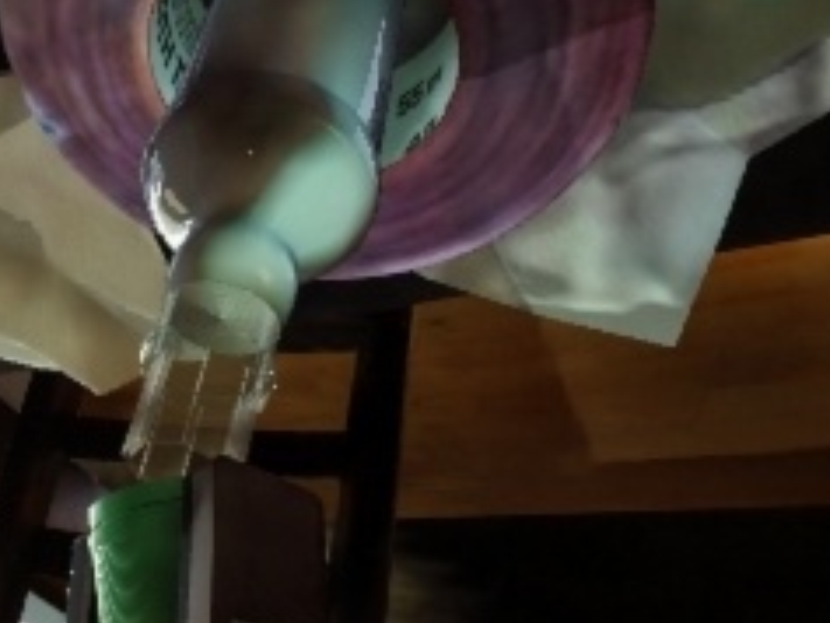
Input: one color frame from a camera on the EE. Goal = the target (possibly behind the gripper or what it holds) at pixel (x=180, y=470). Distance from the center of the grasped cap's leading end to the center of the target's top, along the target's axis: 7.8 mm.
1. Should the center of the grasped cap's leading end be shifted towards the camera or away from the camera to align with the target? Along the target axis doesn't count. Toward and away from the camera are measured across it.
Away

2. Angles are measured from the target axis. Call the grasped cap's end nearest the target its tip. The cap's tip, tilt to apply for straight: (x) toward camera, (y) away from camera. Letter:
y

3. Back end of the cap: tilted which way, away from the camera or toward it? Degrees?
Away from the camera, 6°
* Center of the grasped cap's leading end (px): (166, 502)
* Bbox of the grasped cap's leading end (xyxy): [89, 474, 243, 525]
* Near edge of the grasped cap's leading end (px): (177, 475)
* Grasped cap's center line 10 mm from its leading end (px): (176, 564)
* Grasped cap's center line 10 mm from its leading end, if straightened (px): (150, 560)
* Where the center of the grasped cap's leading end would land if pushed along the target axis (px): (178, 459)
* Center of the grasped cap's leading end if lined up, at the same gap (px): (168, 512)
